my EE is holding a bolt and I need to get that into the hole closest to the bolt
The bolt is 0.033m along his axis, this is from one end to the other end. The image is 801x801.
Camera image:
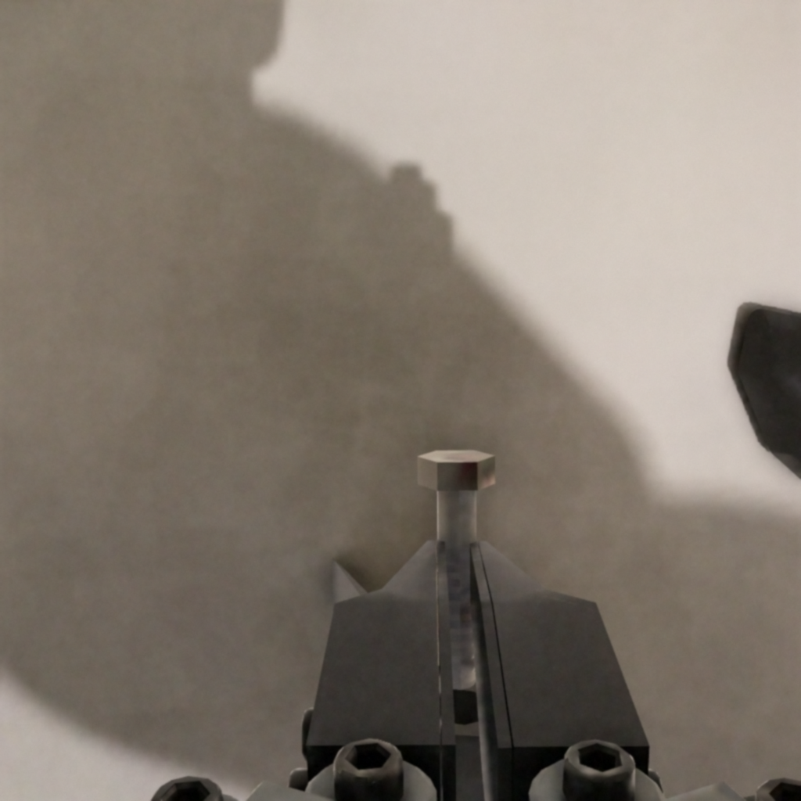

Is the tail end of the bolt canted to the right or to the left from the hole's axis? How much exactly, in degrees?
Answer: 1° left

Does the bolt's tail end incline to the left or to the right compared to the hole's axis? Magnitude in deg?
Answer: 1° left

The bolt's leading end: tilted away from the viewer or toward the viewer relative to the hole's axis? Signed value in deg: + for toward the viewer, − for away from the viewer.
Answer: 8

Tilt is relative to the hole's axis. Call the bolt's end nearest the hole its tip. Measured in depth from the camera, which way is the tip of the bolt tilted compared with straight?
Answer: Toward the camera
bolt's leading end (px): [457, 682]
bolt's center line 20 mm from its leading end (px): [456, 548]
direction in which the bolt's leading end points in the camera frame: [0.01, 0.99, 0.11]

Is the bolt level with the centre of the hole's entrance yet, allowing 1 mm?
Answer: no
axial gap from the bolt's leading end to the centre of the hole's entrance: 4 mm
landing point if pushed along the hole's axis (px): [457, 707]
